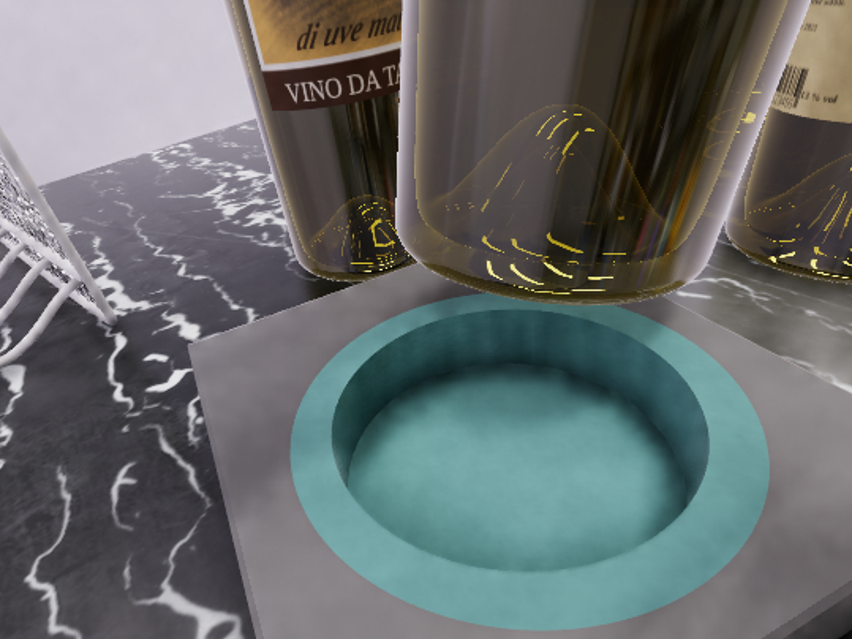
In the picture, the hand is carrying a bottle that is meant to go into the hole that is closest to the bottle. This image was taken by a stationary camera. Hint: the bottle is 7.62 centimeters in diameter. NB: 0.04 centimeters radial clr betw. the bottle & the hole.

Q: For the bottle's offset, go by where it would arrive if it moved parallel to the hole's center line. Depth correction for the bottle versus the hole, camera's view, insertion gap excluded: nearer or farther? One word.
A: nearer

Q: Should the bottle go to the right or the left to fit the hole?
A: It should go to the left.

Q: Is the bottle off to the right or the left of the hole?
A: It's off to the right.

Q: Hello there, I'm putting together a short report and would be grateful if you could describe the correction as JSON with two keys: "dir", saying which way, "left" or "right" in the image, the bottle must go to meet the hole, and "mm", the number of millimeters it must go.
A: {"dir": "left", "mm": 7}

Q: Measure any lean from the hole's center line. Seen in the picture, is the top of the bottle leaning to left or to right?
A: right

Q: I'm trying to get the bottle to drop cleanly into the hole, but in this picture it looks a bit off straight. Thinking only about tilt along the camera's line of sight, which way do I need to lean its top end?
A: Toward the camera
